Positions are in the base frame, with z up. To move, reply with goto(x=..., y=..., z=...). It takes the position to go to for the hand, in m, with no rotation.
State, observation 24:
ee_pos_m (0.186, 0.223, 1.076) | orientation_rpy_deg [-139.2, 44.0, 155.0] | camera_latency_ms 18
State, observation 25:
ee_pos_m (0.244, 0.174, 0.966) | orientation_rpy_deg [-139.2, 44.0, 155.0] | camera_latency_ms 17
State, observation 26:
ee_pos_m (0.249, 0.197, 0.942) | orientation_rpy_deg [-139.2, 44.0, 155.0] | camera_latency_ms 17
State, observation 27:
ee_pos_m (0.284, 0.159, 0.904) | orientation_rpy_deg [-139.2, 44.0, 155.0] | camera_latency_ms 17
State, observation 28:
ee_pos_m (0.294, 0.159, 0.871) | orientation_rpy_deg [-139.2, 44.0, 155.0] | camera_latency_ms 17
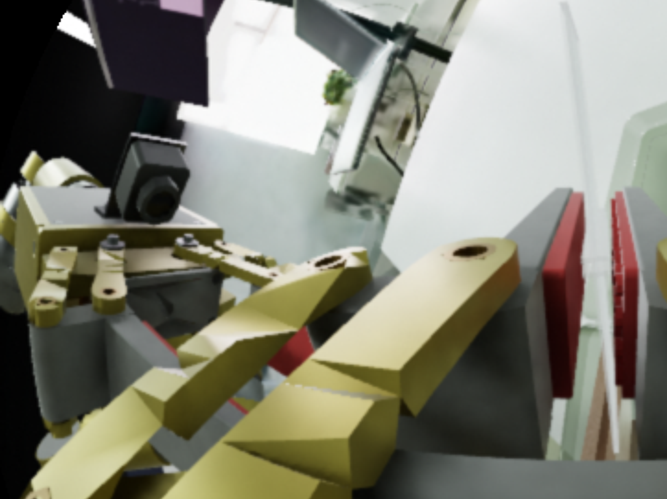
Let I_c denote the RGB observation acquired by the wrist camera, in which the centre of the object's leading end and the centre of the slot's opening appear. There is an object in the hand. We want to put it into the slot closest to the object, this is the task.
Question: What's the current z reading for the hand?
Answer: 0.871 m
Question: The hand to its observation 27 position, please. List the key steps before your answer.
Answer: Now at (0.294, 0.159, 0.871)
Move by (-0.010, 0.000, 0.033)
x: 0.294 - 0.010 = 0.284
y: 0.159 + 0.000 = 0.159
z: 0.871 + 0.033 = 0.904
Answer: goto(x=0.284, y=0.159, z=0.904)
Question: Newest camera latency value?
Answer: 17 ms
